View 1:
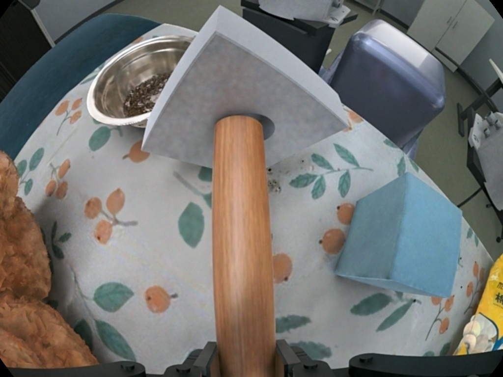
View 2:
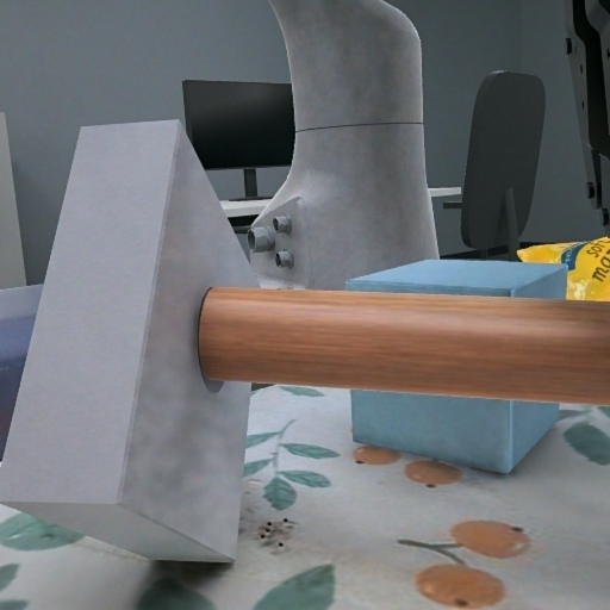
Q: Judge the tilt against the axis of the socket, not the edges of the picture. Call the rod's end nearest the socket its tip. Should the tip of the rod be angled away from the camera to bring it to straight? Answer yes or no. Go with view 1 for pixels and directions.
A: yes

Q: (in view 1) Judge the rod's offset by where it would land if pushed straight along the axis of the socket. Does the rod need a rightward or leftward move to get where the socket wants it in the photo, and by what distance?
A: Rightward, 4.7 mm

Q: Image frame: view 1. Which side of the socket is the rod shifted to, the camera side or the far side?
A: The camera side, 3.3 mm.

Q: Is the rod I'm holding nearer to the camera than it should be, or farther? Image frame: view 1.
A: It's nearer than it should be.

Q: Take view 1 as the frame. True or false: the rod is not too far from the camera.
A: True
